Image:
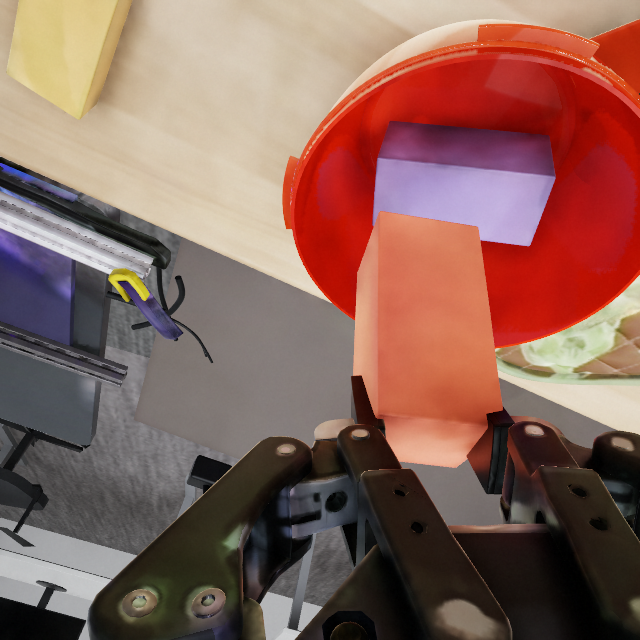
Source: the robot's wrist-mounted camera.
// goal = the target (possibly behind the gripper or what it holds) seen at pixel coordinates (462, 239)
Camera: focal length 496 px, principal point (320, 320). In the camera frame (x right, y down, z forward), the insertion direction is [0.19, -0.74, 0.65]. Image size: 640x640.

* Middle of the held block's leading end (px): (413, 251)
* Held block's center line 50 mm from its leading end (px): (419, 365)
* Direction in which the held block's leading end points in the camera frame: [0.07, -0.83, 0.55]
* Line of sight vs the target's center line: 38.7°
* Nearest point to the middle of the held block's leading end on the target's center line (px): (462, 253)
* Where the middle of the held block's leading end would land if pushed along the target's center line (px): (415, 237)
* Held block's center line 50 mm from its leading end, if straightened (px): (403, 352)

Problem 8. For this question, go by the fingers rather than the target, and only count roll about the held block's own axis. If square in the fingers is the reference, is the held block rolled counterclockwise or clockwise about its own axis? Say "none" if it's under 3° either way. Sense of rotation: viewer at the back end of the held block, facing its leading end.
Clockwise

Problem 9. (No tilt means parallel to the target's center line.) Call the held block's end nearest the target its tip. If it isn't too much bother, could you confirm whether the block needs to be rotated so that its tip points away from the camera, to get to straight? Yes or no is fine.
Yes

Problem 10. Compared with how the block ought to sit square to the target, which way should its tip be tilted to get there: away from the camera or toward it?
Away from the camera

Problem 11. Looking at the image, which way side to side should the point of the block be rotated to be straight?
Right

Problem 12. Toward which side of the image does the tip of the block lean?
Left
